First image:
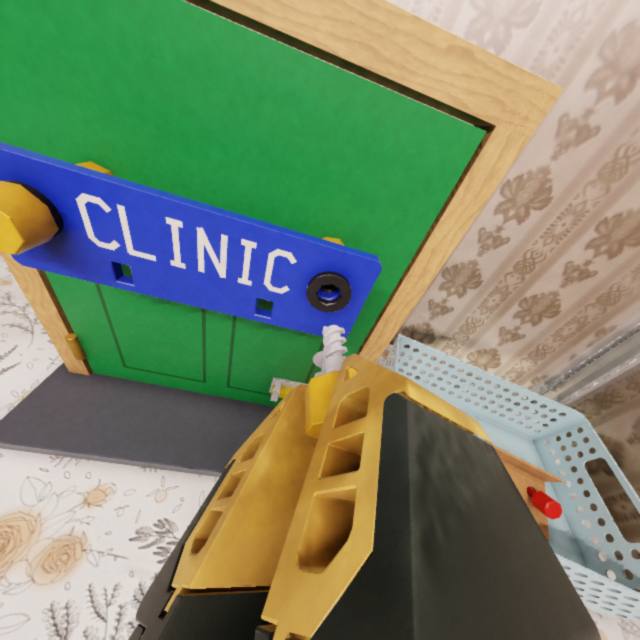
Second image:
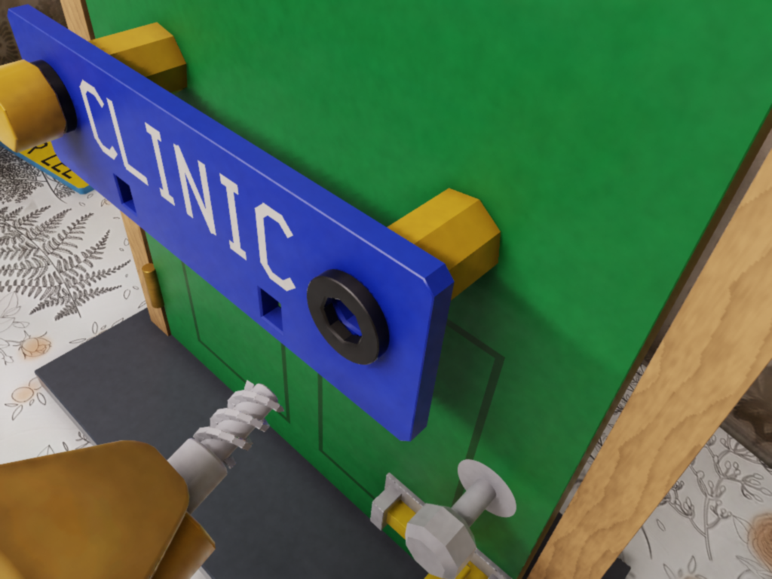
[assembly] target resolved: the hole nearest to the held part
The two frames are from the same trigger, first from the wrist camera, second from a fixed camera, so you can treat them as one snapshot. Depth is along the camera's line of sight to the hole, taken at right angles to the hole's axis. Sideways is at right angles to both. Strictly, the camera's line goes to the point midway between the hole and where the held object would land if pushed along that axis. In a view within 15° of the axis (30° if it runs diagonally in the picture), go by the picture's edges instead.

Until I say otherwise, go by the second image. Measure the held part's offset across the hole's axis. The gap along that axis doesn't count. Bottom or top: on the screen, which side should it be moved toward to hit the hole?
top
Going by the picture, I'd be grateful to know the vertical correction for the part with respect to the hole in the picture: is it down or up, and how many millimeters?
Up, 3.3 mm
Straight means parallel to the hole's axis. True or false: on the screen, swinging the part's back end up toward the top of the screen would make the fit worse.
False
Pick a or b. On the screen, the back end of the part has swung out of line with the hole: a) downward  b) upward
a
